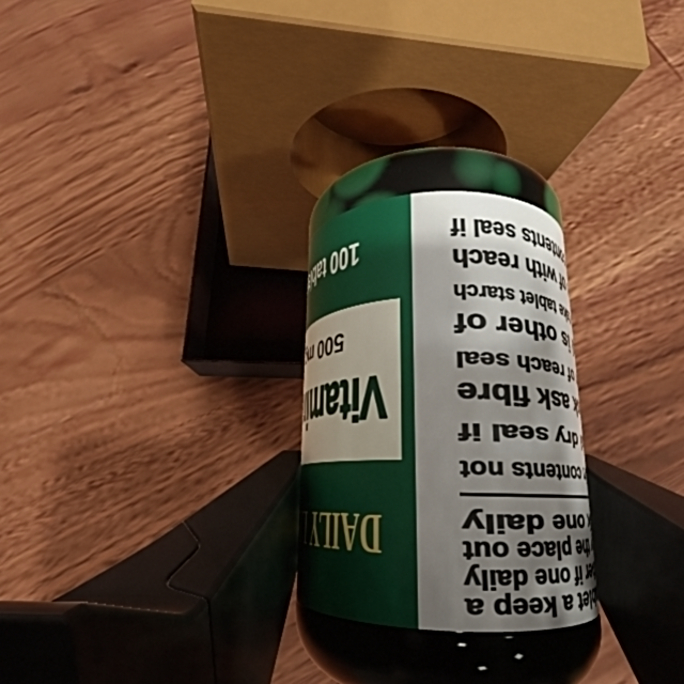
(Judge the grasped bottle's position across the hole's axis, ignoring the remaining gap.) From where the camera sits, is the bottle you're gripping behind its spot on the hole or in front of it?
In front

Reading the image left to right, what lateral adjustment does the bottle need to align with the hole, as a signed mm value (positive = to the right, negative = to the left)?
-7 mm

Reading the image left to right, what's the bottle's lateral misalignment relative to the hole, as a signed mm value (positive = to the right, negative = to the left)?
+7 mm

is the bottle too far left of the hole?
no
